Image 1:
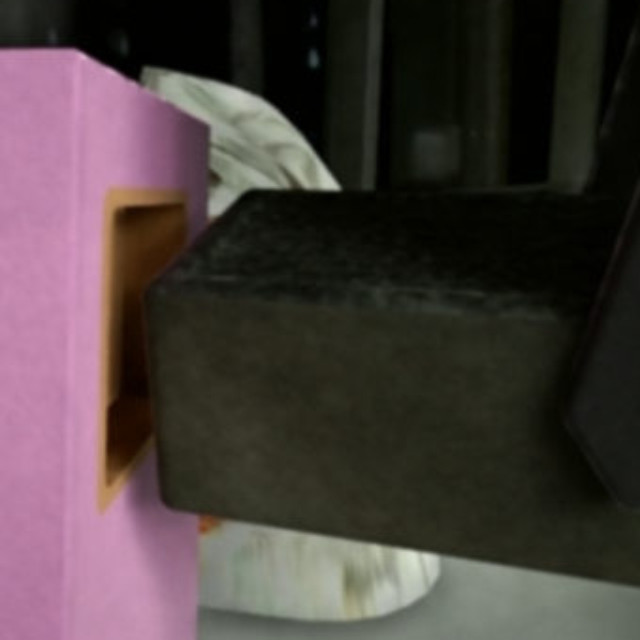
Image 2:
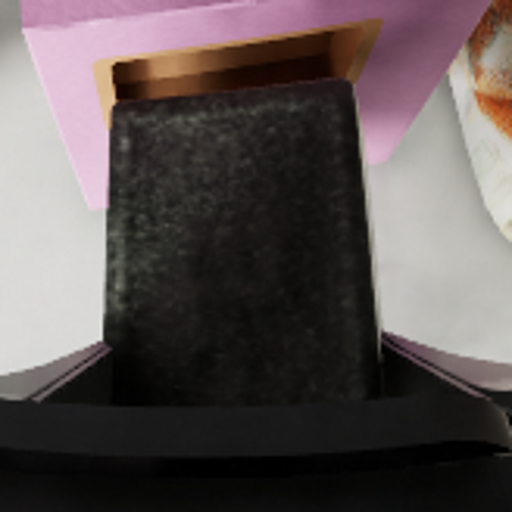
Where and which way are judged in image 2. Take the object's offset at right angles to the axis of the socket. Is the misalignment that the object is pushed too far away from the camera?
Yes
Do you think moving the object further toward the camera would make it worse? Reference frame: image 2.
No
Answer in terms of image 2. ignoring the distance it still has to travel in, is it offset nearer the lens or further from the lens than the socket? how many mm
further from the lens, 0.7 mm
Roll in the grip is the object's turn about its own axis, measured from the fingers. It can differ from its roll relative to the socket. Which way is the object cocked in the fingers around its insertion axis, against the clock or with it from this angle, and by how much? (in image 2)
Against the clock, 11°
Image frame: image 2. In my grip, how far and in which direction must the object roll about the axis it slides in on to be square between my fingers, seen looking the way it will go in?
11° clockwise
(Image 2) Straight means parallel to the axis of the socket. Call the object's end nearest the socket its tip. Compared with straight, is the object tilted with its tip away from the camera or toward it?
It's tilted with its tip away from the camera.
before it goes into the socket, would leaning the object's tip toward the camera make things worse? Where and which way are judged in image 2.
no
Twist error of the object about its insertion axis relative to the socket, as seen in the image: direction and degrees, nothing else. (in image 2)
counterclockwise 15°
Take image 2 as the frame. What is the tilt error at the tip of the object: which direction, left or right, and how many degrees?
Right, 9°
